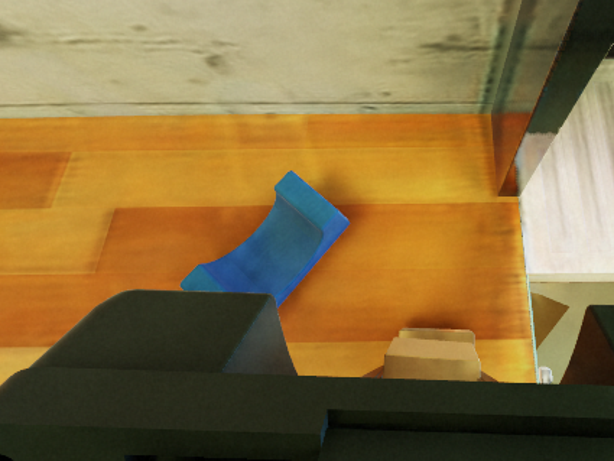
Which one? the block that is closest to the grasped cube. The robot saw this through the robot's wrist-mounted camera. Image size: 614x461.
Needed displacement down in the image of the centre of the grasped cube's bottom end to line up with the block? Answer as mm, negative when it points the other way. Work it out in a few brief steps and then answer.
Leading end at (430, 385), block at (435, 373)
Gap along the axis ≈ 10.8 mm
Pushed straight on, it lands at (430, 379)
Its miss has a component of 6.6 px down in the image
Scale that way ≈ 3.04 px/mm
Offset = 6.6 / 3.04 = 2.2 mm
So: -2.2
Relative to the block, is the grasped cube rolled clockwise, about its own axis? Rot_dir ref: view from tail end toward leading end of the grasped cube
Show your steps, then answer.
Across its leading end, its midline runs from (389, 381) to (471, 388)
Matched to the block, that would run from (389, 383) to (471, 386)
So it's rolled about 2° clockwise
So: Yes
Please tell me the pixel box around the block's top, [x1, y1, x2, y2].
[392, 329, 475, 421]
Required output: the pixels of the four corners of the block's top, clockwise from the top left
(398, 329), (475, 331), (475, 421), (392, 418)
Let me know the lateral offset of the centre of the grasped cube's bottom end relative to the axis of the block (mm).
2.9
